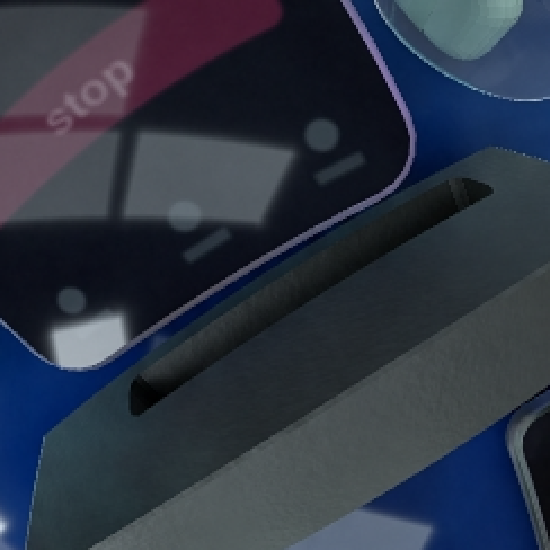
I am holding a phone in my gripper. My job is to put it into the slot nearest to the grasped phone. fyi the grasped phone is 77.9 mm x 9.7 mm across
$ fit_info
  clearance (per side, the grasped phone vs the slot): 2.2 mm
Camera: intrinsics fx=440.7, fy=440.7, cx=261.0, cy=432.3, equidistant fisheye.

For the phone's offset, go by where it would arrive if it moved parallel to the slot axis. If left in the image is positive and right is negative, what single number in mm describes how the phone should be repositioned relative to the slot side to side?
-10 mm

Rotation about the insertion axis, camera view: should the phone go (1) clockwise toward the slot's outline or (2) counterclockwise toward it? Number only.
2

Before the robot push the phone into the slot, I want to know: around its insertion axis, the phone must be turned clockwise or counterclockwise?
Counterclockwise
